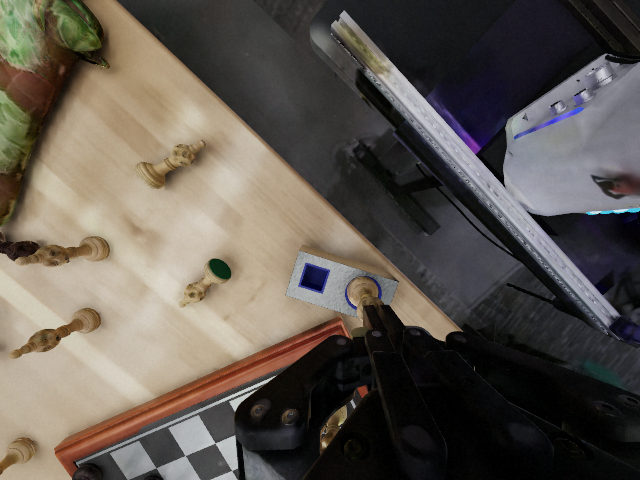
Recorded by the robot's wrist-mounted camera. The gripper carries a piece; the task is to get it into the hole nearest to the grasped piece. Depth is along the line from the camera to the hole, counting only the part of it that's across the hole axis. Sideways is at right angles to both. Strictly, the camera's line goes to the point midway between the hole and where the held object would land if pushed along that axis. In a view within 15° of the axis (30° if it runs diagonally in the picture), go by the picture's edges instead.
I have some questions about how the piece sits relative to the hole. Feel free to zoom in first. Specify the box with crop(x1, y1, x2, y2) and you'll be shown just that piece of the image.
crop(310, 230, 410, 330)
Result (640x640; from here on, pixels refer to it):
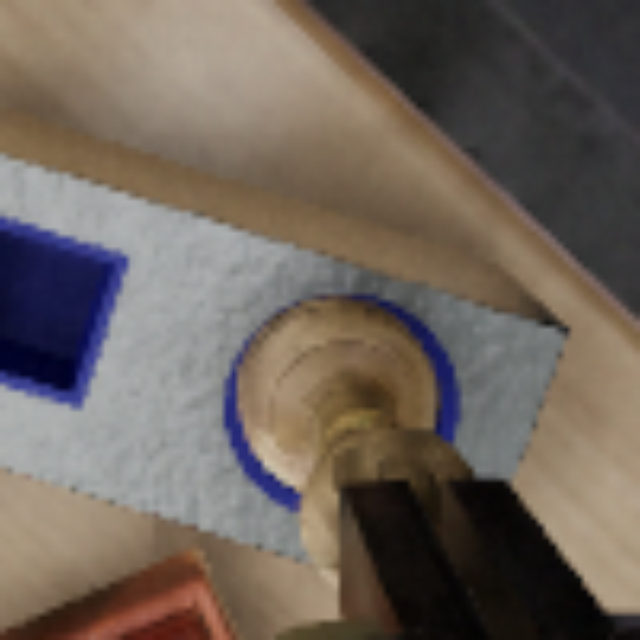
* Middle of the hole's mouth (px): (341, 407)
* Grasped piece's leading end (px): (332, 387)
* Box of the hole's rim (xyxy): [242, 311, 440, 501]
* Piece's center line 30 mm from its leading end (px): (372, 471)
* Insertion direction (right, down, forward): [0.02, -0.12, 0.99]
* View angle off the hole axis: 22 deg
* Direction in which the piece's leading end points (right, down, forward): [0.01, -0.14, 0.99]
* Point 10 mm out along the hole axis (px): (353, 432)
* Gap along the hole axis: 1.5 mm
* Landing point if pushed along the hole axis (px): (330, 383)
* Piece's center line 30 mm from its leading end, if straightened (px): (370, 468)

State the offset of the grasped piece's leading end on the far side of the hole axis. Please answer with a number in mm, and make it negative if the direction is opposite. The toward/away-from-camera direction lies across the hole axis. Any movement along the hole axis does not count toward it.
-4.0

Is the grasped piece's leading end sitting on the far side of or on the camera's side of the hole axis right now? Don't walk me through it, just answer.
Camera's side

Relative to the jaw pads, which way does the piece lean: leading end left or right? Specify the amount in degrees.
0 deg
